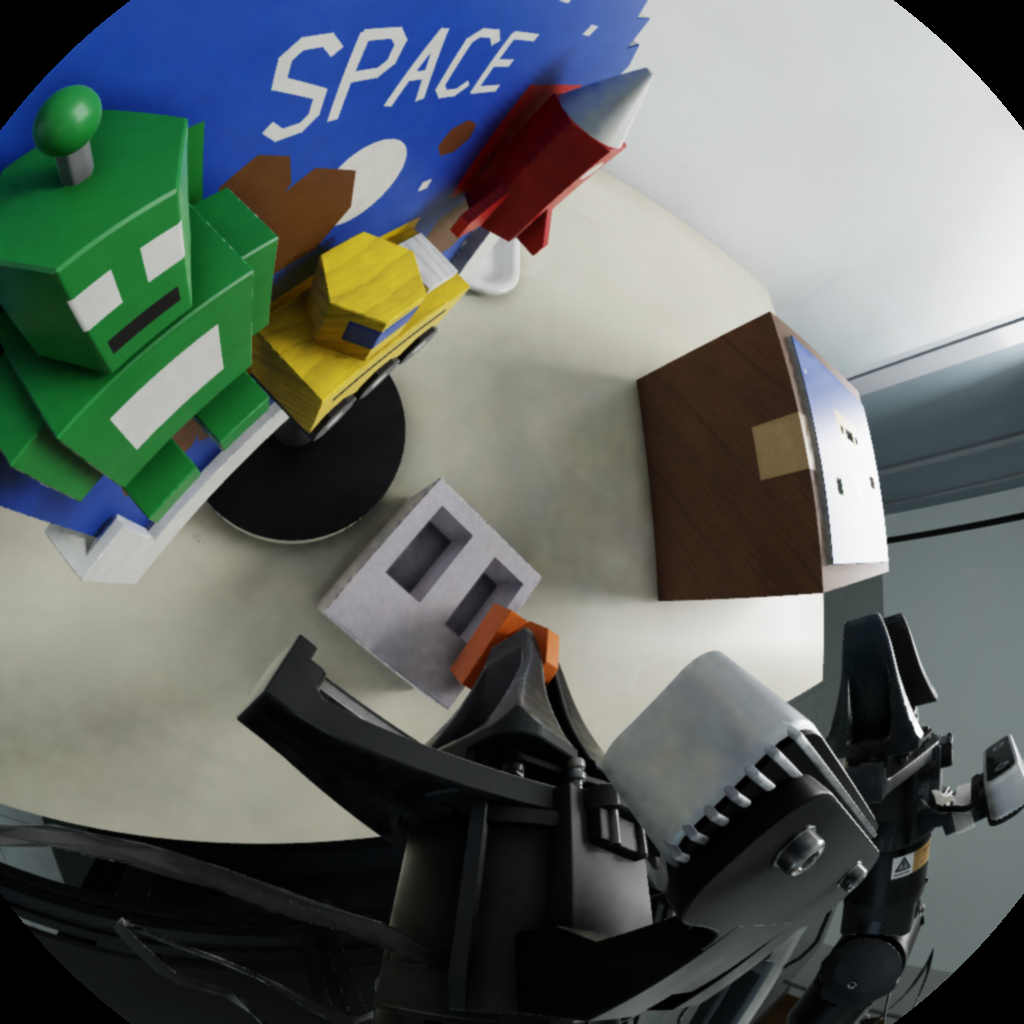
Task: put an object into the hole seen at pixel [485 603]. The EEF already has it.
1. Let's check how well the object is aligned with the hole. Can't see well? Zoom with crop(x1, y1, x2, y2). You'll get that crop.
crop(340, 430, 670, 760)
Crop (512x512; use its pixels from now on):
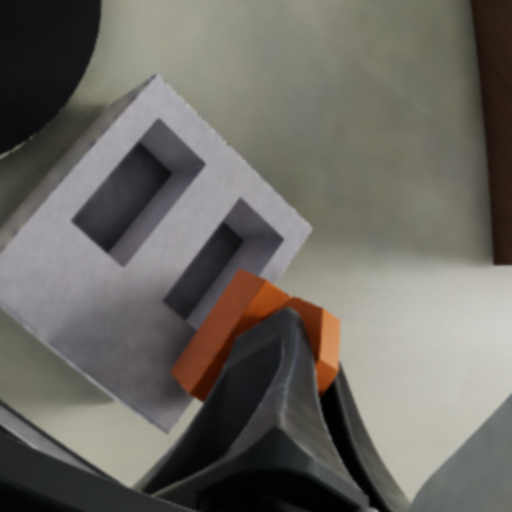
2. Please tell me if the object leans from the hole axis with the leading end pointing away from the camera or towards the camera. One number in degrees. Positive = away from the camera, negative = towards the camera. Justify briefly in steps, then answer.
Leading end at (226, 334)
10 mm back along its center line: (237, 342)
If it were straight, that would be at (240, 337)
The difference has a component of 2.4 px towards the camera
At about 2.91 px/mm, that's 2.4 / 2.91 = 0.8 mm
Its back end leans asin(0.8 / 10) = 5° that way, so its leading end points away from the camera
Answer: 5
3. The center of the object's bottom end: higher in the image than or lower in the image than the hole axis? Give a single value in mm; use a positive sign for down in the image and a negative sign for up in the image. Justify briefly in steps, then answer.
Leading end at (226, 334), hole at (225, 269)
Gap along the axis ≈ 6.6 mm
Pushed straight in, it lands at (217, 332)
Its miss has a component of 63.8 px down in the image
Scale that way ≈ 3.03 px/mm
Offset = 63.8 / 3.03 = 21.1 mm
Answer: 21.1
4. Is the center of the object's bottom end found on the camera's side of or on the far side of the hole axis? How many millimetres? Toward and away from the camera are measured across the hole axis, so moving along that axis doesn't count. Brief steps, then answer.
Leading end at (226, 334), hole at (225, 269)
Gap along the axis ≈ 6.6 mm
Pushed straight in, it lands at (217, 332)
Its miss has a component of 0.3 px towards the camera
Scale that way ≈ 2.75 px/mm
Offset = 0.3 / 2.75 = 0.1 mm
Answer: 0.1 mm to the camera's side
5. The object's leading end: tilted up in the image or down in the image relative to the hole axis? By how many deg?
9 degrees up
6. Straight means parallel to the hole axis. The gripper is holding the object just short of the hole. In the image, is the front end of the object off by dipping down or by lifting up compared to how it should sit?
up
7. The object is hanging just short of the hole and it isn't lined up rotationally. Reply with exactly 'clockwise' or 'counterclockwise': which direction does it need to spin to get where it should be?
clockwise
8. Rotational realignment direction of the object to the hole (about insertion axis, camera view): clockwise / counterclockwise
clockwise
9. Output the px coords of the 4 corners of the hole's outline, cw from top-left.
(240, 196), (284, 239), (211, 342), (161, 301)
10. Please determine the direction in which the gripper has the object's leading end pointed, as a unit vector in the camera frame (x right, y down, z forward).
[-0.40, 0.03, 0.92]
